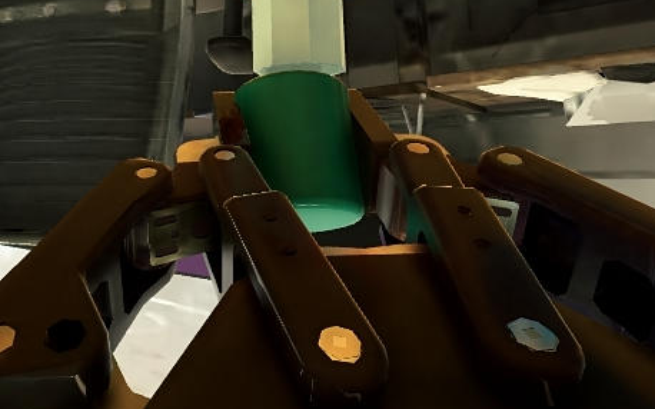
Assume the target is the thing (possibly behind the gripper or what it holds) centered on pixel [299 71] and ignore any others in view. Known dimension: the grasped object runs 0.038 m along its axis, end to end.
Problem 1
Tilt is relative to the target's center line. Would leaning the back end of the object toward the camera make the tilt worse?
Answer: Yes

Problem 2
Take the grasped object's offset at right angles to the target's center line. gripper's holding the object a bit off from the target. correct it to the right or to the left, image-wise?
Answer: to the right

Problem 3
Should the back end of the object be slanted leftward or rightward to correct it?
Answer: It should be slanted leftward.

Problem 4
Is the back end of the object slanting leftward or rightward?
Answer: It slants rightward.
